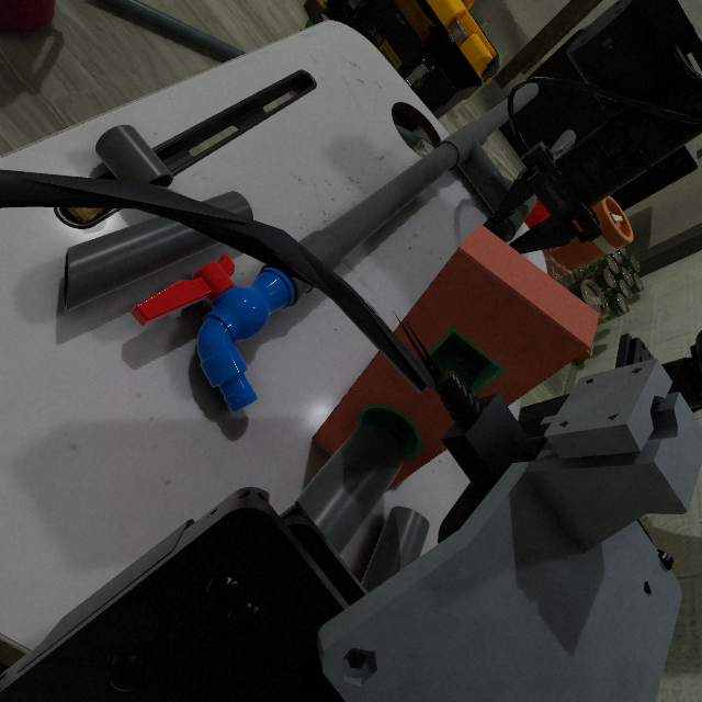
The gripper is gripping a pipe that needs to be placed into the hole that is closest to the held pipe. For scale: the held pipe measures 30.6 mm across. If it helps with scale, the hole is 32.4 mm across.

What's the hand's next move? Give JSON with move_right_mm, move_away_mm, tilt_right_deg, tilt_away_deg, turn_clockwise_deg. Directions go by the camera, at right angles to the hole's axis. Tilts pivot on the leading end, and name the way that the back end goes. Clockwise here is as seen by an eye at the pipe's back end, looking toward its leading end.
{"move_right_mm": -0.1, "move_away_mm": -5.9, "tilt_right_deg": 3, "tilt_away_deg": 6, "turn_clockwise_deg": 0}
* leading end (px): (378,448)
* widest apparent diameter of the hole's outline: 63 px
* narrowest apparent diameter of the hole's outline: 37 px
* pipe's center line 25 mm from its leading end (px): (353,481)
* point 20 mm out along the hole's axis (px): (370,459)
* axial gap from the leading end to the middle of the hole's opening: 8.3 mm
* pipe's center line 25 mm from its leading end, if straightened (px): (353,485)
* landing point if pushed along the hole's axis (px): (385,437)
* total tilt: 7°
